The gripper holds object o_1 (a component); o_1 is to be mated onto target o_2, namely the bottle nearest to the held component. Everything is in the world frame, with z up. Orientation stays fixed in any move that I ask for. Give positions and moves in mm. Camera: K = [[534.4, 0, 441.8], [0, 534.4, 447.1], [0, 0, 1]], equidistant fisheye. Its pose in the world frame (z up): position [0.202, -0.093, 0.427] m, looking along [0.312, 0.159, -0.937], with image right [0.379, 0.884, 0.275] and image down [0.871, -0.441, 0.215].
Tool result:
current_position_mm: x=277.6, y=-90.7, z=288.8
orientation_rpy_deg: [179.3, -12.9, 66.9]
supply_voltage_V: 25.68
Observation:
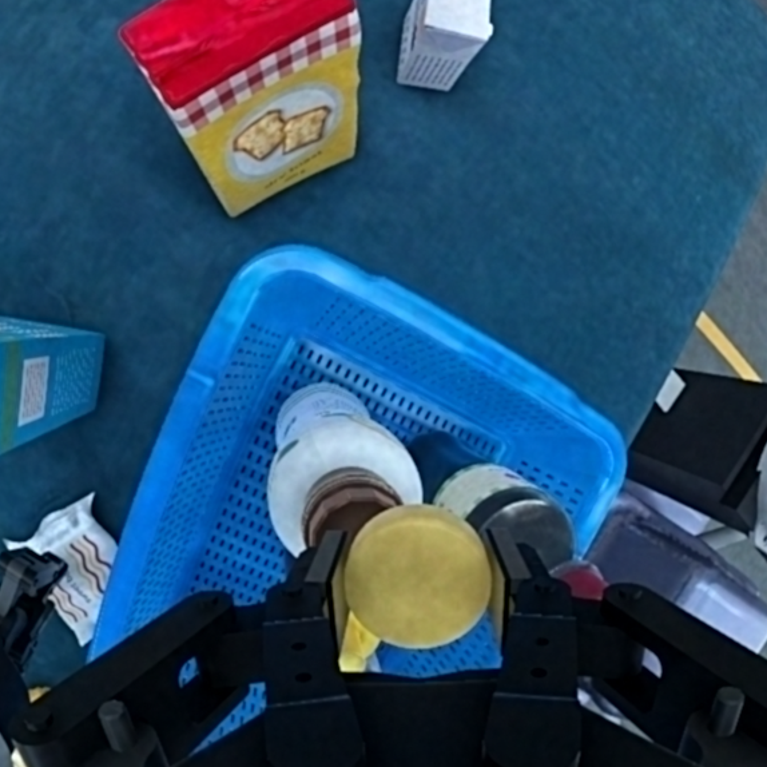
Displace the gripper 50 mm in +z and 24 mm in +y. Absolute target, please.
x=277.6, y=-66.7, z=338.8

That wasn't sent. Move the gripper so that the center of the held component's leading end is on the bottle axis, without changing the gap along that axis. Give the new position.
x=274.8, y=-103.6, z=288.8

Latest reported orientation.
[179.3, -12.9, 66.9]
